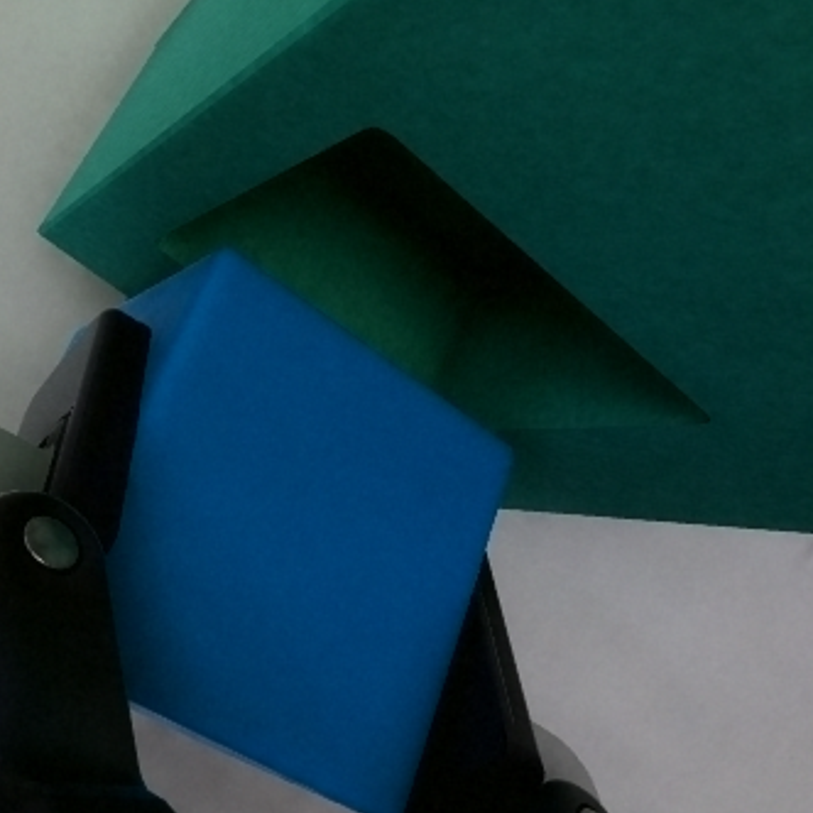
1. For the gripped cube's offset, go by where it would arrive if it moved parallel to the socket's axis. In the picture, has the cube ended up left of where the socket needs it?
Yes
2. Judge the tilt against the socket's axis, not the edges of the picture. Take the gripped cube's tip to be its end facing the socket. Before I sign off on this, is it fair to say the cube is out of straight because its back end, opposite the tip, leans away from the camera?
No
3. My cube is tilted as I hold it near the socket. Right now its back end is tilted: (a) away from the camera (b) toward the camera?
b
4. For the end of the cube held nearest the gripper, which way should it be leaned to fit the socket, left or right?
left
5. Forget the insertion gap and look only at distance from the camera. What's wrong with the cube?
Too far from the camera.
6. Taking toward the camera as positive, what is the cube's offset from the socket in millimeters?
-24.6 mm
